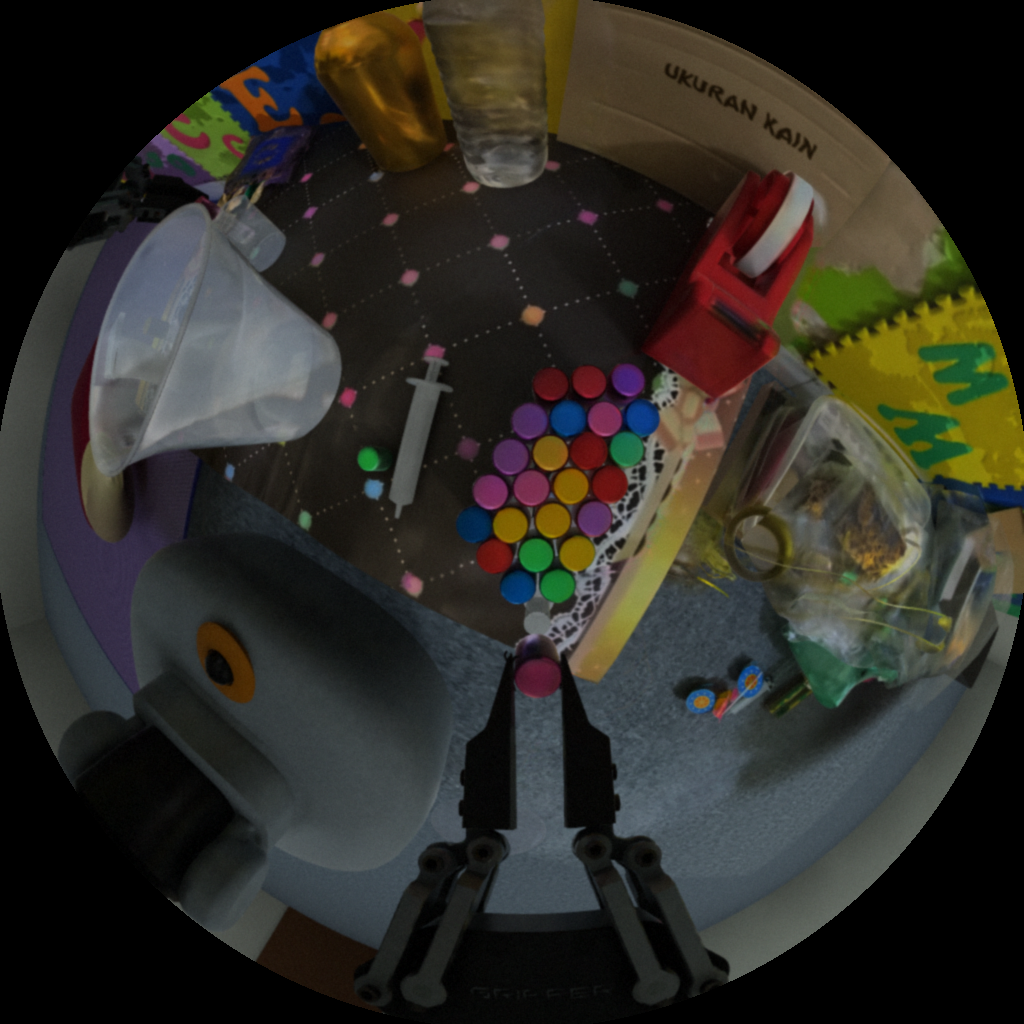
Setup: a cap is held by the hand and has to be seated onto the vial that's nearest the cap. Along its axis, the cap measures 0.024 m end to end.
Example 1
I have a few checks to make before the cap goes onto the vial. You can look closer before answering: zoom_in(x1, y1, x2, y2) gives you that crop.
zoom_in(470, 580, 610, 720)
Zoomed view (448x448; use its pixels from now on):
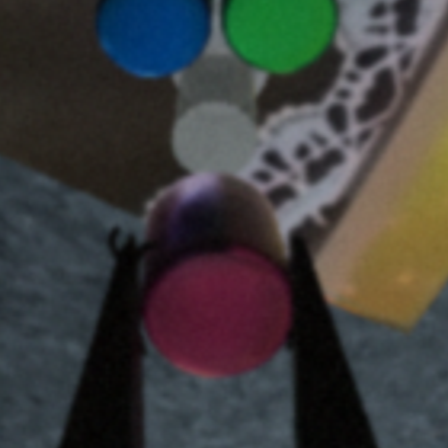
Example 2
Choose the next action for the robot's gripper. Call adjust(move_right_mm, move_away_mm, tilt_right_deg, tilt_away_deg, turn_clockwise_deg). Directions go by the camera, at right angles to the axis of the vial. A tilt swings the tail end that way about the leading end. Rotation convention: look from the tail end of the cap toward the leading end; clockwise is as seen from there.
adjust(-0.1, -1.7, -3, 6, 0)
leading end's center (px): (211, 233)
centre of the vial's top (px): (214, 140)
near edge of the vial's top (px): (216, 101)
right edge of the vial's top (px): (258, 141)
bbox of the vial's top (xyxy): [172, 102, 257, 178]
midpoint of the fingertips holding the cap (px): (206, 237)
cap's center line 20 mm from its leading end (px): (217, 301)
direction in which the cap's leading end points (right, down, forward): [0.03, 0.00, 1.00]
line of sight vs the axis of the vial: 24 degrees
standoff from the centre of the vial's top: 2.54 cm
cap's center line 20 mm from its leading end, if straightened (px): (208, 318)
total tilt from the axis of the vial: 7 degrees
